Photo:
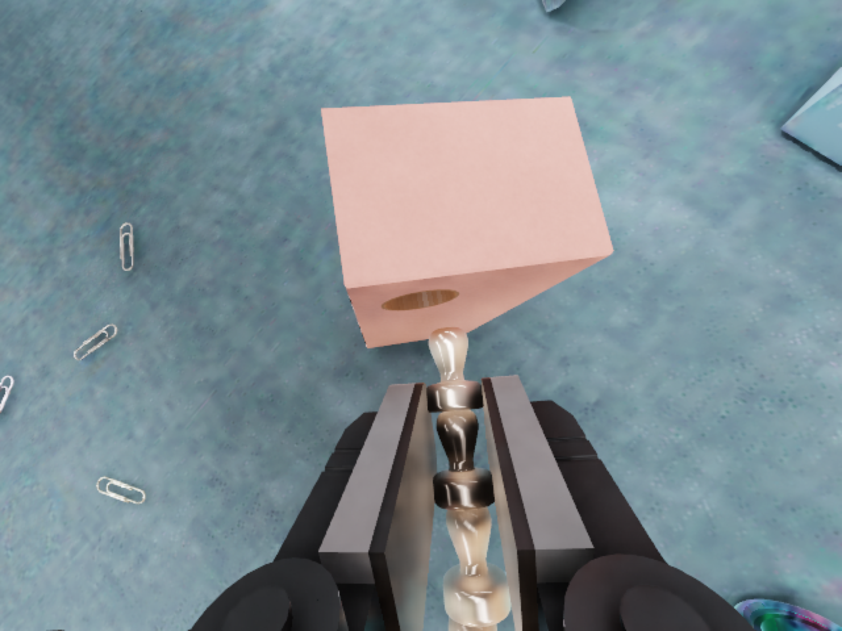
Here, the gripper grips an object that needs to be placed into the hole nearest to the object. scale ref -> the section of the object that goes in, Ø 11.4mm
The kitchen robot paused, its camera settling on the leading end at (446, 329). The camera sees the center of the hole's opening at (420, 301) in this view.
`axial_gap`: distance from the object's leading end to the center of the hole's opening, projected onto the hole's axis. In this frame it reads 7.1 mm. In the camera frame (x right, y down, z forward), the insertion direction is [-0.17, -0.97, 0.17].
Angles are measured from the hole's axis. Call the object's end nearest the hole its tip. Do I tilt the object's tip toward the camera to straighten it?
Yes.
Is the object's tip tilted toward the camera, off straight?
No.
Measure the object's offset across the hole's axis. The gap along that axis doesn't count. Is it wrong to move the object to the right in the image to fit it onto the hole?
Yes
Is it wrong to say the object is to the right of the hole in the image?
No
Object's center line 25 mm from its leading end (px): (460, 456)
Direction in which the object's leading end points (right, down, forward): [-0.08, -0.96, 0.27]
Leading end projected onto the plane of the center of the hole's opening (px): (441, 297)
